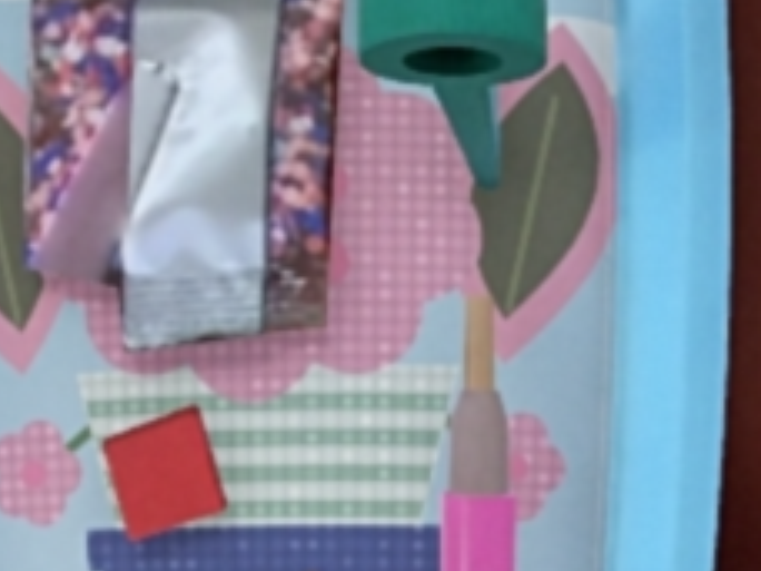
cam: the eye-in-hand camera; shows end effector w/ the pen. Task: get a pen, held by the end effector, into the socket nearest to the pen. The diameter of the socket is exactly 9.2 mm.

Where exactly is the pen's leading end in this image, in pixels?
x=478, y=296
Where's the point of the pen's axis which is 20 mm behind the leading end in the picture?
x=479, y=504
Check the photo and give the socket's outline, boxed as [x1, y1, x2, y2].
[401, 46, 503, 76]
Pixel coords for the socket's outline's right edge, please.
x=503, y=62
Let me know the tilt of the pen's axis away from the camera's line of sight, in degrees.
83°
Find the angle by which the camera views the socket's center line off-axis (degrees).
72°
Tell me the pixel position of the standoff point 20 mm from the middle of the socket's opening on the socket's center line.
x=453, y=263
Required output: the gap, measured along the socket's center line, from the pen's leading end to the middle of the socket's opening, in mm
23 mm
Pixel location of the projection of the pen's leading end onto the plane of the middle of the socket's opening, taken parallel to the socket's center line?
x=478, y=70
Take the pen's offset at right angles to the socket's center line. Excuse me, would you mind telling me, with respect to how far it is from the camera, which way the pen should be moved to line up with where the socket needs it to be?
Nearer the camera
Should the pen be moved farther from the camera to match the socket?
No
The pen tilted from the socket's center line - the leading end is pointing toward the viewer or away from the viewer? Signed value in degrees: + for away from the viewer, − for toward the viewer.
1
